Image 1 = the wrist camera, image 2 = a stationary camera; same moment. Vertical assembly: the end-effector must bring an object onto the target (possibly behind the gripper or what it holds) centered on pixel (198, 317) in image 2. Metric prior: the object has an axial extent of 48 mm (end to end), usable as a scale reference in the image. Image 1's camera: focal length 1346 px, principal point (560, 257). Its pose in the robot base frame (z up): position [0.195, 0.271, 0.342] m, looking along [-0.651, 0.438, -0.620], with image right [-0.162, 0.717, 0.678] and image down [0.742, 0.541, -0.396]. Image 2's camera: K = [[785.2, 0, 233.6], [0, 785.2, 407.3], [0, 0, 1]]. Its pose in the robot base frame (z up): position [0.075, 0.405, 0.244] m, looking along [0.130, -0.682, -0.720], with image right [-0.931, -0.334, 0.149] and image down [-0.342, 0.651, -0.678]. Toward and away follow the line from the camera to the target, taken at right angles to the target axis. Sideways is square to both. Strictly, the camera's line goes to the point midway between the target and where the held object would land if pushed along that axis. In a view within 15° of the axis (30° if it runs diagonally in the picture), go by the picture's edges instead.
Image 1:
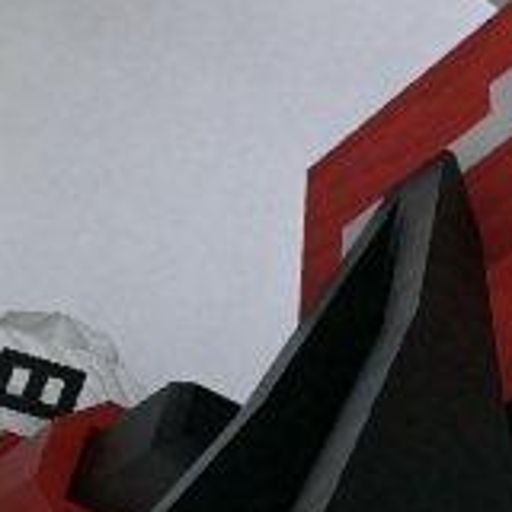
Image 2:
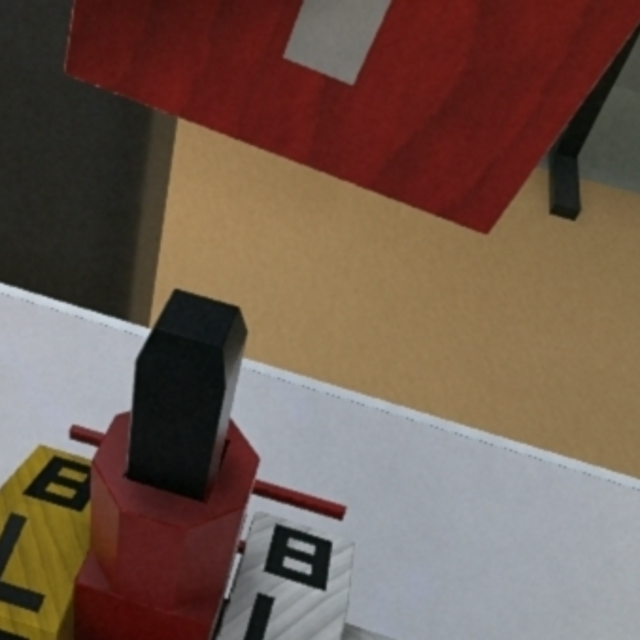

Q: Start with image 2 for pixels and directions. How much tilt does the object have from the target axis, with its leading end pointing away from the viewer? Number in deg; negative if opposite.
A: 4
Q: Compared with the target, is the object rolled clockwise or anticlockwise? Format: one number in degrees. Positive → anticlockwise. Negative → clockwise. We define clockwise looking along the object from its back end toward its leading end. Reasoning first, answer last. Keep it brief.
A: Across its leading end, its midline runs from (95, 26) to (484, 179)
Matched to the target, that would run from (109, 11) to (482, 199)
So it's rolled about 10° anticlockwise
=> 10
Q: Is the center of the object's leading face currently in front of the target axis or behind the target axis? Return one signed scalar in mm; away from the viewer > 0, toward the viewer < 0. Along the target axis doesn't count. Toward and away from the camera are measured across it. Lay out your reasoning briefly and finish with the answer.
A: Image 2: leading end at (295, 105), target at (198, 317)
Image 1: leading end at (356, 309), target at (215, 420)
Let g be the gap along the axis, d the offset away from image 2's camera, and s the offset to the right in image 2
s ≈ 6.3 mm
In image 2 it looks 21.4 mm out along the axis: 0.77 g + 0.64 d - 0.03 s = 21.4
In image 1 it looks 22.7 mm out along the axis: 0.59 g - 0.58 d + 0.57 s = 22.7
Solving: g = 30.0 mm, d = -2.4 mm
=> -2.4
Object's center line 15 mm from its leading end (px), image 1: (433, 253)
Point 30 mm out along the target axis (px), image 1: (337, 346)
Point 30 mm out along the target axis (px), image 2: (233, 83)
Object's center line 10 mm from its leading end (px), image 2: (336, 3)
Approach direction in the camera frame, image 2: [-0.15, 0.68, 0.72]
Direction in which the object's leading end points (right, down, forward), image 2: [-0.29, 0.59, 0.76]
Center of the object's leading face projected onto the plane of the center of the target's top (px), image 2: (245, 339)
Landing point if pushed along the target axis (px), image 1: (235, 386)
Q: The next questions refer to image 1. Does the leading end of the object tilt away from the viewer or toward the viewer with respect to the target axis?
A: Toward
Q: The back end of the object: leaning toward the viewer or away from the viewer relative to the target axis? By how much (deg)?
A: 9° away
